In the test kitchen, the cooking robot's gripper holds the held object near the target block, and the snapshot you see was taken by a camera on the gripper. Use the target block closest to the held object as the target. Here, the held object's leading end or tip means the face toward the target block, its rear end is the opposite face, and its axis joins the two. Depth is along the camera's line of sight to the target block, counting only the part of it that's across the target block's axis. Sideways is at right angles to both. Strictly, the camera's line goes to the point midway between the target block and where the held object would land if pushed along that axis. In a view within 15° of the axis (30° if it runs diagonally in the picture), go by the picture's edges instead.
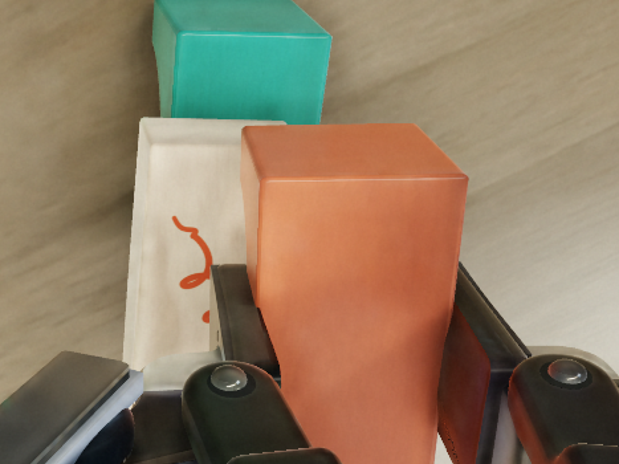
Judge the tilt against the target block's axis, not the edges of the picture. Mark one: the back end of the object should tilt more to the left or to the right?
right

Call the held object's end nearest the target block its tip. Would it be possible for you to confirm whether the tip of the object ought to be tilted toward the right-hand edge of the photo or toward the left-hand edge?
It ought to be tilted toward the left-hand edge.

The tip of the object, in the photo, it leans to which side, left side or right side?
right

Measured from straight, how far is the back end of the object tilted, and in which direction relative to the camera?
8°, toward the camera

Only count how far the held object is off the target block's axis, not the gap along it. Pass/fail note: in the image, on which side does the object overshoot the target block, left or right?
Right

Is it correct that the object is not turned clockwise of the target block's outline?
Yes

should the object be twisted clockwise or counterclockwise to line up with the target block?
clockwise

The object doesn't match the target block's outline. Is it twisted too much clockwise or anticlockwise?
anticlockwise
